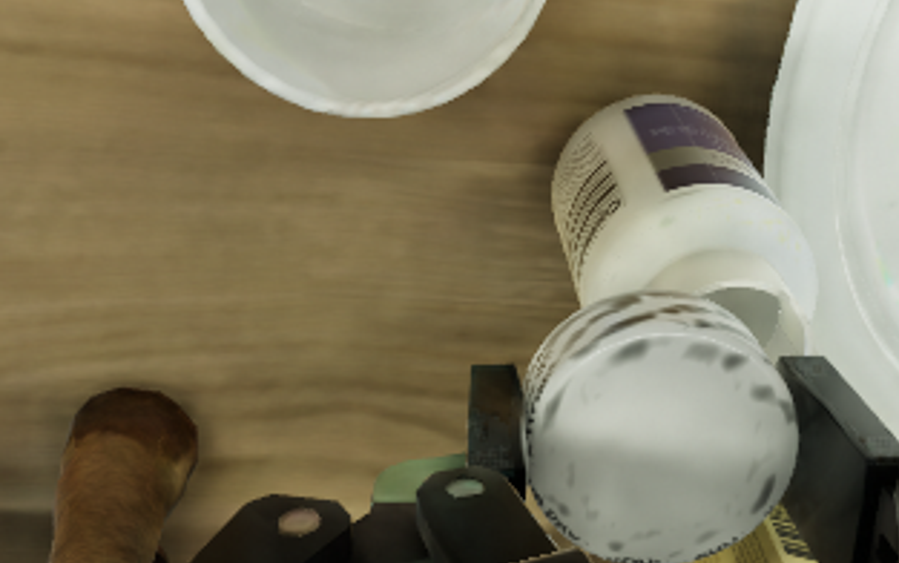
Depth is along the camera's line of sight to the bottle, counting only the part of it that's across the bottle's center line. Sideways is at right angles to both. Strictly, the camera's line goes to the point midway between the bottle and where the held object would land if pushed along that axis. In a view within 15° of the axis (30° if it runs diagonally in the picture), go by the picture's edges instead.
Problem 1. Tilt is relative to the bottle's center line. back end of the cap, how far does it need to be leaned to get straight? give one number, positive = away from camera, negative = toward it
+8.7°
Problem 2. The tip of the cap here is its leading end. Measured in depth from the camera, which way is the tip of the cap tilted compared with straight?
Away from the camera
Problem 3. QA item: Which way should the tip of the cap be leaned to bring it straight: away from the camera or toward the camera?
The tip should be leaned 8.7° toward the camera.
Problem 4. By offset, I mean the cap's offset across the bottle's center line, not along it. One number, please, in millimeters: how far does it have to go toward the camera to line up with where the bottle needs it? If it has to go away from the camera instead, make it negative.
-16.6 mm
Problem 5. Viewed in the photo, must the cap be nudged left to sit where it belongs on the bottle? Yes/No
No
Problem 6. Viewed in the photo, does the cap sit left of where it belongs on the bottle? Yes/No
Yes
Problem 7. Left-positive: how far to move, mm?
-15.5 mm
